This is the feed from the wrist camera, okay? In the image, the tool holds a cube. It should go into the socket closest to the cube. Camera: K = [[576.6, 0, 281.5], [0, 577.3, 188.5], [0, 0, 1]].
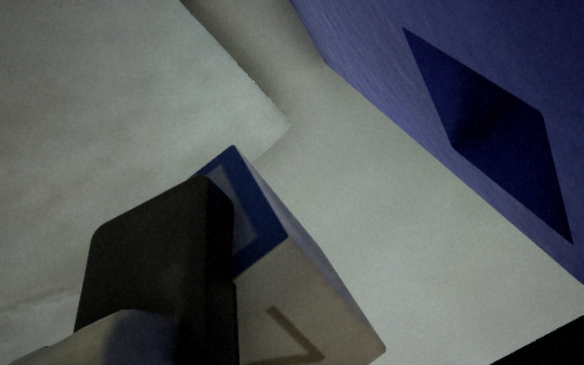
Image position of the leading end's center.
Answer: (307, 242)

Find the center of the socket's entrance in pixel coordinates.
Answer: (486, 134)

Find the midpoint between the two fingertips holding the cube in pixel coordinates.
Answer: (223, 266)

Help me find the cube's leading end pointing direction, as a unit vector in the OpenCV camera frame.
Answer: [0.79, -0.61, -0.04]

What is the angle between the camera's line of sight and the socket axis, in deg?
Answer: 73

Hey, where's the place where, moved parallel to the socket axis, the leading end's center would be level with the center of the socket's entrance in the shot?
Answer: (471, 117)

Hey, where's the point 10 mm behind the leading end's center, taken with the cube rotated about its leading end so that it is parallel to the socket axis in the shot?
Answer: (258, 279)

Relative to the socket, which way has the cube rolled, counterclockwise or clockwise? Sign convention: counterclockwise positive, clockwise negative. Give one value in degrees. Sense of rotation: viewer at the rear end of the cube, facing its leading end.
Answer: 9

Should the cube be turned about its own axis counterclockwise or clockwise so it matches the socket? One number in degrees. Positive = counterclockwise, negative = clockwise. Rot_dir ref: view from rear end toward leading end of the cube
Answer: -9

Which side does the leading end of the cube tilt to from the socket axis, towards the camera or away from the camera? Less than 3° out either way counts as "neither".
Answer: neither

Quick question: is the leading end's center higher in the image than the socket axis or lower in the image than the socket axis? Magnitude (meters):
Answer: 0.004 m higher
